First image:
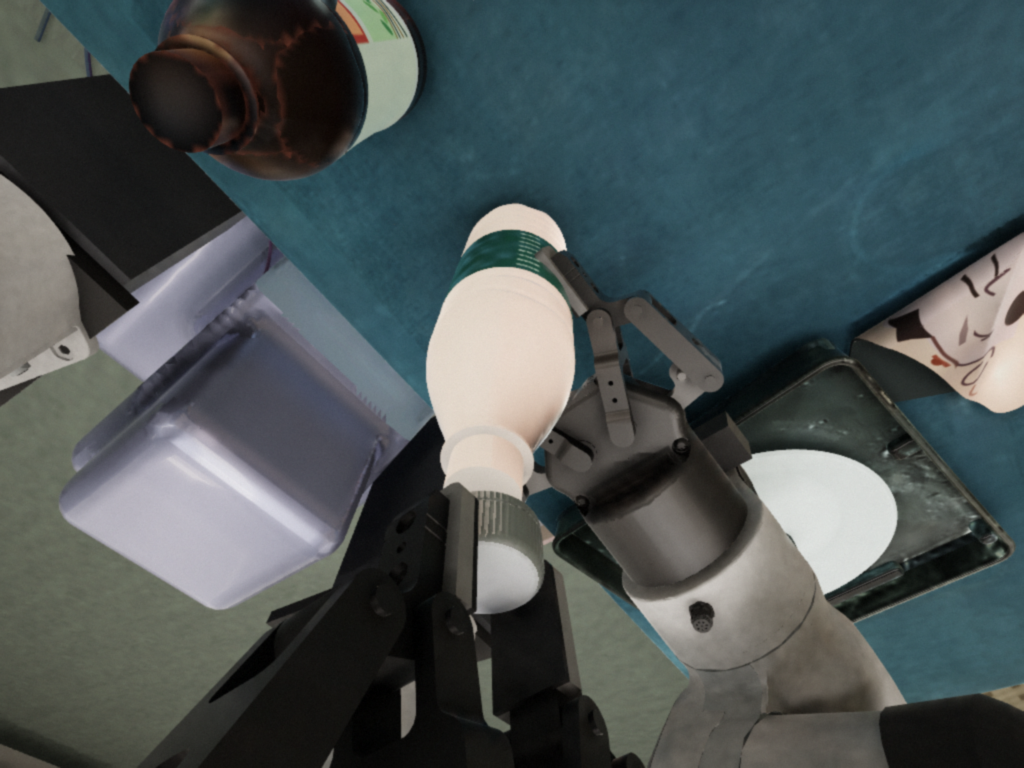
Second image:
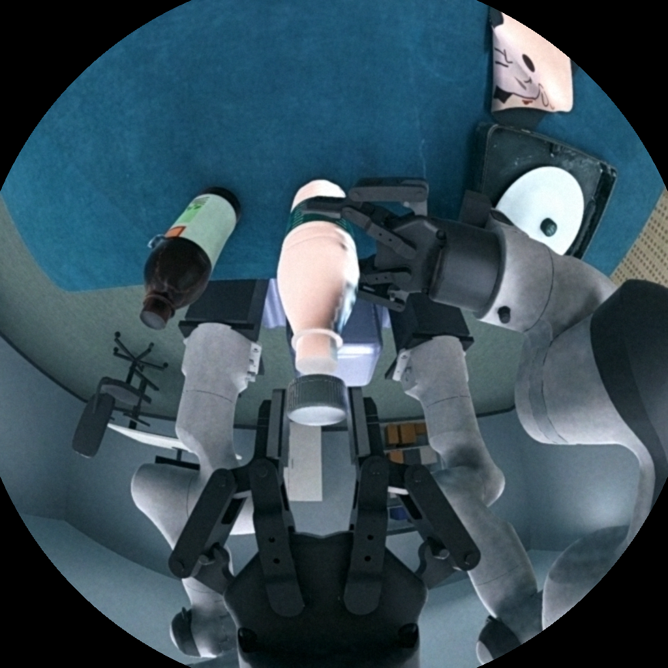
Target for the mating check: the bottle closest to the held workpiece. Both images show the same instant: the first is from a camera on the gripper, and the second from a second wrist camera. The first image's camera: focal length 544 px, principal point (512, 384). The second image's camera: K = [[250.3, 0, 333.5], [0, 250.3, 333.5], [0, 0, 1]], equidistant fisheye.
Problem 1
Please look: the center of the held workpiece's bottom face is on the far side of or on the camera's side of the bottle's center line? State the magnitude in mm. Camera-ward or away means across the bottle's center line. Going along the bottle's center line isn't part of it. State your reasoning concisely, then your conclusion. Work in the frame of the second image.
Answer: The second image: leading end at (317, 387), bottle at (316, 366)
The first image: leading end at (485, 530), bottle at (482, 496)
Let g be the gap along the axis, d the offset away from the second image's camera, and s the offset to the right in the second image
s ≈ 0.4 mm
In the second image it looks 11.7 mm out along the axis: 0.88 g + 0.47 d = 11.7
In the first image it looks 2.4 mm across the axis (right is positive): -0.72 d + 0.69 s = 2.4
Solving: g = 14.9 mm, d = -3.0 mm
Answer: Camera's side, 3.0 mm

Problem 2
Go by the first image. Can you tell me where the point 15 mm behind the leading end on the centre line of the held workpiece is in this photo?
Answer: (482, 573)

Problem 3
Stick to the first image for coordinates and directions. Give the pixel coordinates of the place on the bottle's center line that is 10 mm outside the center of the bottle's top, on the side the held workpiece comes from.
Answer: (478, 520)

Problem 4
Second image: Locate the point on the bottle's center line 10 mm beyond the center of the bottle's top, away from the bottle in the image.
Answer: (316, 382)

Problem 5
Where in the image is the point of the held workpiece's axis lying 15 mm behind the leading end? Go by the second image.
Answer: (317, 413)

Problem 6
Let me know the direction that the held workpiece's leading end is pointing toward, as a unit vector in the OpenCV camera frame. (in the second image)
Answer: [-0.05, -0.78, 0.62]

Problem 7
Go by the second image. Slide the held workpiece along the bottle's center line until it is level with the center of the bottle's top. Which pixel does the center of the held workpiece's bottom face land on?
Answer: (317, 364)

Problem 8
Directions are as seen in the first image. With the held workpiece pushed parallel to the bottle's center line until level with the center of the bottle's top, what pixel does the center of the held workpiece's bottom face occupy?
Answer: (490, 493)
